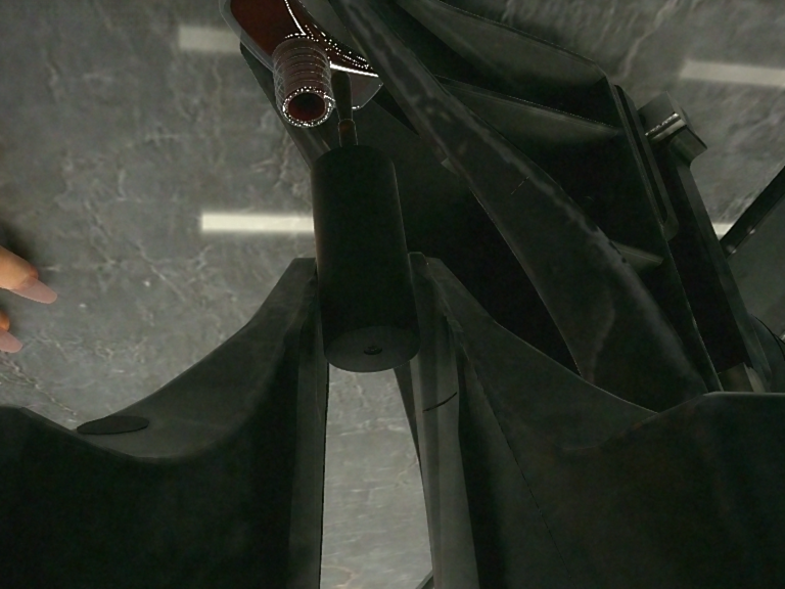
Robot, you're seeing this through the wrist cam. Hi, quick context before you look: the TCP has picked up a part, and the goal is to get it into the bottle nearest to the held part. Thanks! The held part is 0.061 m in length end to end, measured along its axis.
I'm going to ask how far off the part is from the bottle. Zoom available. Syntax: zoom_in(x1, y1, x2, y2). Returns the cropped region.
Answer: zoom_in(260, 0, 510, 250)
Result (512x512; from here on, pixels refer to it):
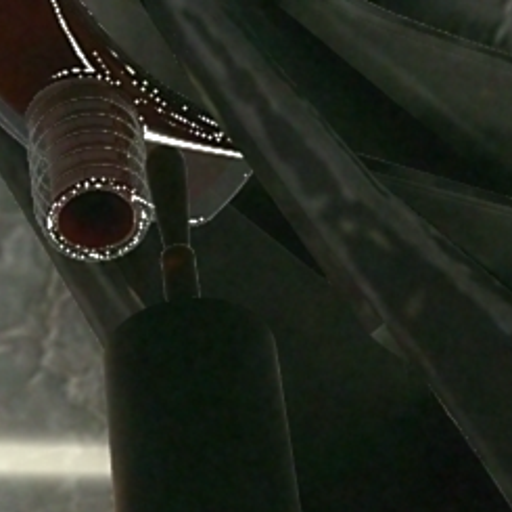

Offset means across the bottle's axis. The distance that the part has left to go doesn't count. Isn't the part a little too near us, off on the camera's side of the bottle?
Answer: Yes

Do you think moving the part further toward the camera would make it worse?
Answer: Yes

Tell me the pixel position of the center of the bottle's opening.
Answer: (96, 220)

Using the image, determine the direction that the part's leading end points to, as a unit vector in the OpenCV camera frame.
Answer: [-0.11, -0.84, 0.54]

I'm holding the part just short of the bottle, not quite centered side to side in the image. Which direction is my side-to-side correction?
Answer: Leftward.

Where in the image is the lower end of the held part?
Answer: (164, 155)

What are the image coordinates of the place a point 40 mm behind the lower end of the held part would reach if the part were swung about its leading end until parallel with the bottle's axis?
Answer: (209, 490)

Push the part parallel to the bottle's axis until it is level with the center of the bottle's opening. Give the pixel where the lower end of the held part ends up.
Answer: (163, 153)

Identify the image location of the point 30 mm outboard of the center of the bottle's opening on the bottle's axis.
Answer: (120, 459)

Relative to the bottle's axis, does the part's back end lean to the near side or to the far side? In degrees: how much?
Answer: far side, 1.2°

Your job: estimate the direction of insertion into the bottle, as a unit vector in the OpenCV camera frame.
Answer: [-0.13, -0.82, 0.55]
